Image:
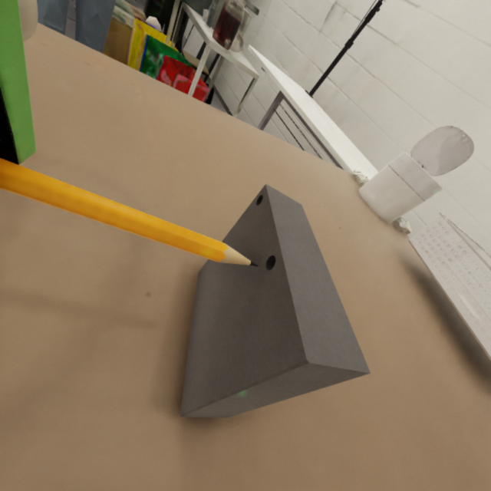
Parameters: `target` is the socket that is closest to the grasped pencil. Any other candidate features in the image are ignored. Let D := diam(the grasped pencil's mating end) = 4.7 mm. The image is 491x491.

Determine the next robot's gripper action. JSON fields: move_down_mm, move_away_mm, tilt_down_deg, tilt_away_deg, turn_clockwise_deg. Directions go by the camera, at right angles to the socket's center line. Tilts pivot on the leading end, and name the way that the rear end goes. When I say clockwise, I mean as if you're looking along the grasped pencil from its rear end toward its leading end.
{"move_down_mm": -2.8, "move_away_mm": -3.2, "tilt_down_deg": -1, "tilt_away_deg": -1, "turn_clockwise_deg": 0}
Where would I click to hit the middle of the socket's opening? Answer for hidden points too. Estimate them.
(270, 262)
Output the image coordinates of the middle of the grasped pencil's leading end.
(258, 266)
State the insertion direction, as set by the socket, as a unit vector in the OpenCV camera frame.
[0.84, 0.35, 0.42]
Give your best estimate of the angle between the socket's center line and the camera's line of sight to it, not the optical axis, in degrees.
57.6
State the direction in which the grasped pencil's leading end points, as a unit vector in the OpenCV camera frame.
[0.85, 0.34, 0.40]
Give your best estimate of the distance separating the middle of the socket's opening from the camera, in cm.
8.3 cm
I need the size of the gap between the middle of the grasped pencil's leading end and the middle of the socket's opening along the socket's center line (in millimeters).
2.6
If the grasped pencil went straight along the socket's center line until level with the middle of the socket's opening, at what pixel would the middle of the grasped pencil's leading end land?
(263, 268)
